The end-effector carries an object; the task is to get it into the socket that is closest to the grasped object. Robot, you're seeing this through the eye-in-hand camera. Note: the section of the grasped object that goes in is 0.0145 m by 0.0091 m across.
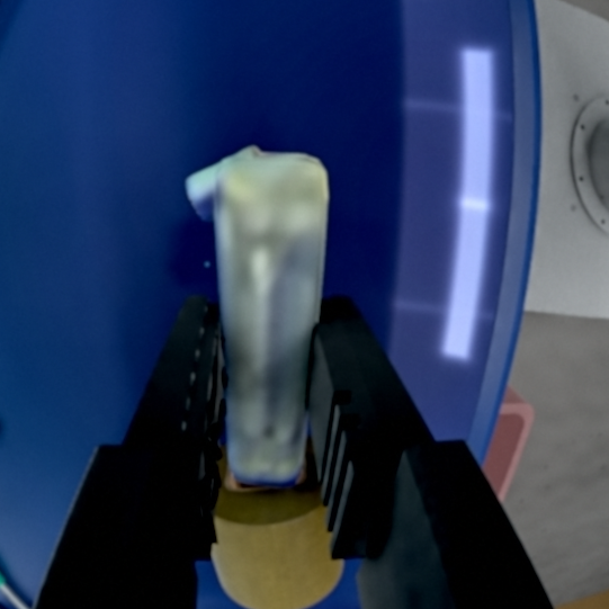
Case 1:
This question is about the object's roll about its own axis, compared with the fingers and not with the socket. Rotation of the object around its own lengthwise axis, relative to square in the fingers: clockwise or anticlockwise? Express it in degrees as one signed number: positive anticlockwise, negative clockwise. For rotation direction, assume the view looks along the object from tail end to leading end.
-9
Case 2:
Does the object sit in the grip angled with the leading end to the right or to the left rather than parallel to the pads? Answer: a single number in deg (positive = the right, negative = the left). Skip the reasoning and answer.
0
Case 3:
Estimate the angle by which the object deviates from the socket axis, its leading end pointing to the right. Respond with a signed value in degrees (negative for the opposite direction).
-6
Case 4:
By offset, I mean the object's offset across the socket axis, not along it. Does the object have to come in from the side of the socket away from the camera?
No
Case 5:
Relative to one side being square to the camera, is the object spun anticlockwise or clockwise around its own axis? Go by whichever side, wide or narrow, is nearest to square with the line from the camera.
clockwise
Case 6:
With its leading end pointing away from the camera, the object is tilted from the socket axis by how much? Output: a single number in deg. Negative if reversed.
13
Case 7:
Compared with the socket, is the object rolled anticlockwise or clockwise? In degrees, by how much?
clockwise, 8°
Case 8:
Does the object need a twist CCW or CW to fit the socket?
It needs an 8° twist CCW.
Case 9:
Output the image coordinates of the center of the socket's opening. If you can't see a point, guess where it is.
[266, 471]
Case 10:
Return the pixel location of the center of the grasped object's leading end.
[266, 473]
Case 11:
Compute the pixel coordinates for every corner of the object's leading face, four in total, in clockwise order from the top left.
[239, 456], [298, 462], [295, 492], [232, 485]
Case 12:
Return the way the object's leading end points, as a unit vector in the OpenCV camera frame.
[-0.01, 0.80, 0.59]
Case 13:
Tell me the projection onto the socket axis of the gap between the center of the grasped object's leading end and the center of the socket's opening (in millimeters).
1.4 mm
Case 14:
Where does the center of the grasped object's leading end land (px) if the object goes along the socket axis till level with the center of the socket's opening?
[267, 478]
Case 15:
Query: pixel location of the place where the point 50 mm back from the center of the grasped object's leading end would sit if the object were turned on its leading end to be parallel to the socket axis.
[230, 226]
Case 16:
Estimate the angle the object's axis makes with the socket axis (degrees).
14°
